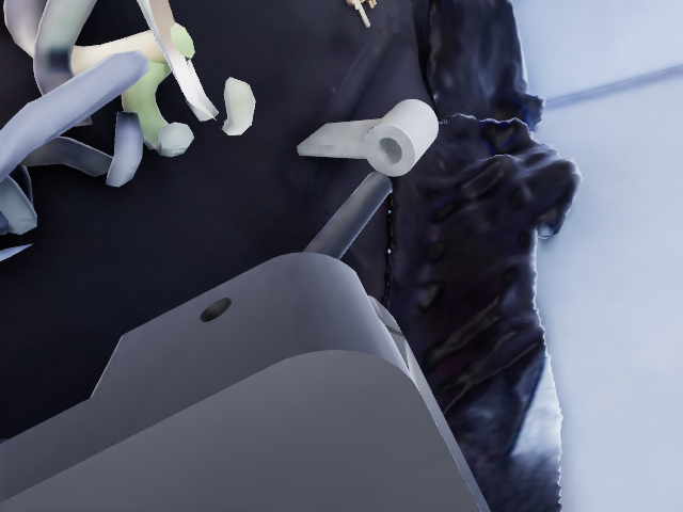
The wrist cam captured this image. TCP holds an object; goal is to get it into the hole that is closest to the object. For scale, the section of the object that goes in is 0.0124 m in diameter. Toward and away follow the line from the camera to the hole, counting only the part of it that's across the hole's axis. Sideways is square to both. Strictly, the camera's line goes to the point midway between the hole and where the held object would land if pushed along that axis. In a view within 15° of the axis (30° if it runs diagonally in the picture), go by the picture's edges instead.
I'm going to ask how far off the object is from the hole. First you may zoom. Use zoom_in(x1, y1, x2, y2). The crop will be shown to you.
zoom_in(290, 100, 460, 270)
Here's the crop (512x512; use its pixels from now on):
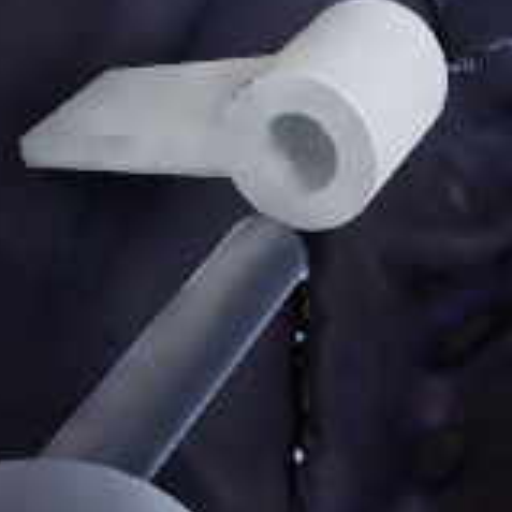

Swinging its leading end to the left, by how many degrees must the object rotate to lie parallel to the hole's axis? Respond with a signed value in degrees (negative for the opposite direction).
-1

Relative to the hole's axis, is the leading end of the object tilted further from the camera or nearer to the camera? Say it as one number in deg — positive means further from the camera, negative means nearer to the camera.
0

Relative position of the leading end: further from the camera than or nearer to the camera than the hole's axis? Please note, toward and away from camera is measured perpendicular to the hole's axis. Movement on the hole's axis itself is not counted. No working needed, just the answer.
further

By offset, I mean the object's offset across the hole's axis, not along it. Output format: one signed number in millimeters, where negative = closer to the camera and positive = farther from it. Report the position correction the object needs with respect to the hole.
-6
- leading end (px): (268, 251)
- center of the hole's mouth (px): (297, 154)
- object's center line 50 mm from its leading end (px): (103, 455)
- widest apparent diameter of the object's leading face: 82 px
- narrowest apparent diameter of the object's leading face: 65 px
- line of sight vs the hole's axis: 35°
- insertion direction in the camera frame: [0.48, -0.59, 0.65]
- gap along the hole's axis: 13 mm
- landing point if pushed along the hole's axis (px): (304, 210)
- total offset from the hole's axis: 9 mm
